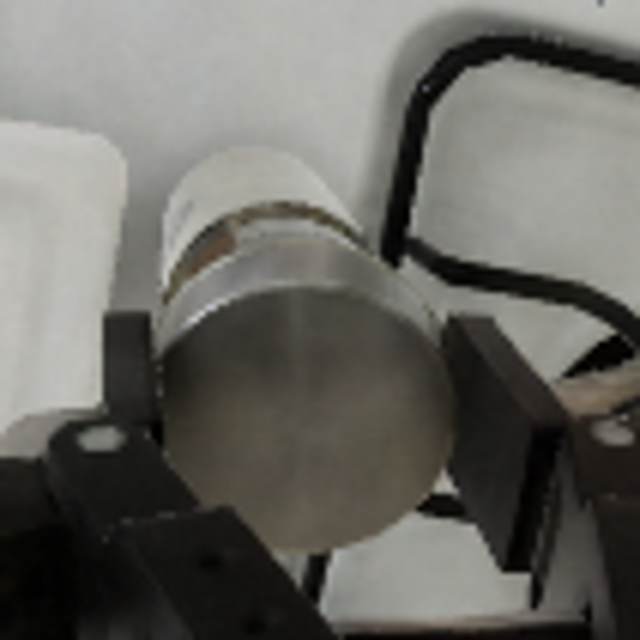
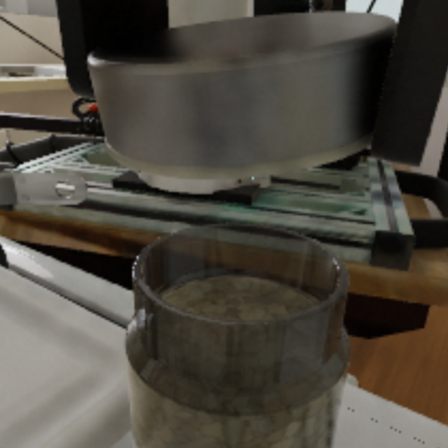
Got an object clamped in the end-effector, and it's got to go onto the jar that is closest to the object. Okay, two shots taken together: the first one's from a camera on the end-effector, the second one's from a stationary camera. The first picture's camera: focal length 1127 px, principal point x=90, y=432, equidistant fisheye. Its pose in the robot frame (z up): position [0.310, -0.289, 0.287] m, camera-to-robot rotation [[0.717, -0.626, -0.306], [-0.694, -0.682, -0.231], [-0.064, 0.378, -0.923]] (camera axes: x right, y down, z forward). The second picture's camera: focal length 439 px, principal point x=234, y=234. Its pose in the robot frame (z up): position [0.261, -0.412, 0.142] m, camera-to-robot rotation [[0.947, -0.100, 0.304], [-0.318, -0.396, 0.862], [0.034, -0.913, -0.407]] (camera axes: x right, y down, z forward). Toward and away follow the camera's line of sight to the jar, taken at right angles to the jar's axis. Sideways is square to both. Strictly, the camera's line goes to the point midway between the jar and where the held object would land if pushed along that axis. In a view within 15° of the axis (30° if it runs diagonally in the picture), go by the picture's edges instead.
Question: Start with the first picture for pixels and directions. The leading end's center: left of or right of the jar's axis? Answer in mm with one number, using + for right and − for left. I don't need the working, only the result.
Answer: -0.2

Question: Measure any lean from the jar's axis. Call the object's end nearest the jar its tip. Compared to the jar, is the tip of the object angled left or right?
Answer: Right.

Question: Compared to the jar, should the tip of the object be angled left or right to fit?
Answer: Left.

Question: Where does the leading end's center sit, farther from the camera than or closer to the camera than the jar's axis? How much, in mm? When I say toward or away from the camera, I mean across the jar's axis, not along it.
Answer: closer, 2.3 mm

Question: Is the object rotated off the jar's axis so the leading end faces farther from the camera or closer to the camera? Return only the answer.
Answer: closer

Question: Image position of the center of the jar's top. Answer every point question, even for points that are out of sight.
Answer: x=287, y=343

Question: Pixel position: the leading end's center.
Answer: x=298, y=380

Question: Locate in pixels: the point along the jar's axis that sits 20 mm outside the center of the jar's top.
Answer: x=300, y=383

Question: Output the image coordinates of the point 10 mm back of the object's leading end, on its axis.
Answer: x=299, y=415

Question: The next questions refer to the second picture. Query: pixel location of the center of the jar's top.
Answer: x=241, y=262

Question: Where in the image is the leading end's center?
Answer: x=246, y=123

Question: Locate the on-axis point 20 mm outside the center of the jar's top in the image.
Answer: x=245, y=154

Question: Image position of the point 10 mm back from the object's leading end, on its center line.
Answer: x=240, y=58

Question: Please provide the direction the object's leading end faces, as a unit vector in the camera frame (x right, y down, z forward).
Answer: [0.10, 0.85, 0.52]

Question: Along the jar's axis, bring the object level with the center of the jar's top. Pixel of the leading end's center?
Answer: x=240, y=257

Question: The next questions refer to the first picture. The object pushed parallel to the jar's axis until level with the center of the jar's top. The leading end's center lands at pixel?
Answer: x=282, y=331

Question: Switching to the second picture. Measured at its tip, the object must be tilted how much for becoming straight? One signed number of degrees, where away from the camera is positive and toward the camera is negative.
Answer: -7°

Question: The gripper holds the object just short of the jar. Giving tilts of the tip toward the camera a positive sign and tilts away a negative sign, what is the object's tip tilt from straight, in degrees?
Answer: -7°

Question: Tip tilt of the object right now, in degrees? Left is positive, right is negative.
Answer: -8°

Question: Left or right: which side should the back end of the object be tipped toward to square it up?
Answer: Right
